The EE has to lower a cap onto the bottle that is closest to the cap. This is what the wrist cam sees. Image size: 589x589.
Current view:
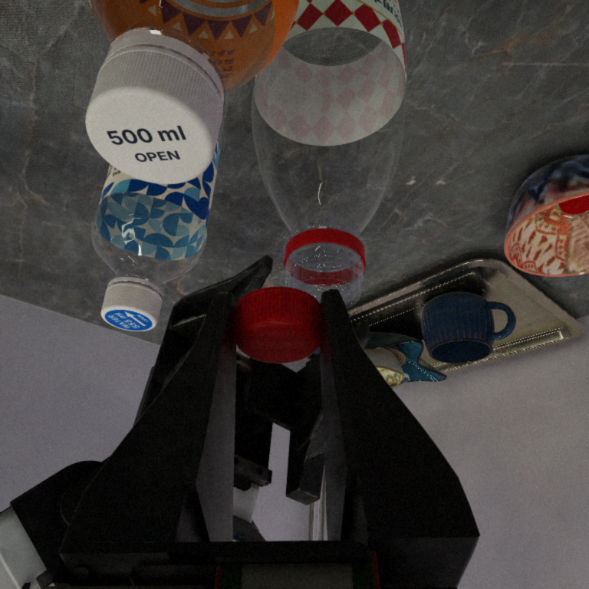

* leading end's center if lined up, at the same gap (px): (323, 310)
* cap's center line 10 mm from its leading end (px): (278, 337)
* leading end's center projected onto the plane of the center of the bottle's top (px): (280, 297)
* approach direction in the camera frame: [0.05, -0.87, 0.49]
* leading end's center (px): (278, 312)
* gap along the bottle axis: 5.6 mm
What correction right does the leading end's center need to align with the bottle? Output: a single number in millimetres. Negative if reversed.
14.6
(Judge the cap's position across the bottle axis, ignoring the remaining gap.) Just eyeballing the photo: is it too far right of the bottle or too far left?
It's too far left.
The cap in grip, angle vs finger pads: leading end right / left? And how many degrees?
0°
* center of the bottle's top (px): (323, 295)
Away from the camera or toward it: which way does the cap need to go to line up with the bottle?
toward
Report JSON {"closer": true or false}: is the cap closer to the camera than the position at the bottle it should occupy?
{"closer": false}
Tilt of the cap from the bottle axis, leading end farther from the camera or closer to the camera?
farther
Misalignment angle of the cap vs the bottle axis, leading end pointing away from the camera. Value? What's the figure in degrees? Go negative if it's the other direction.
6
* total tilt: 7°
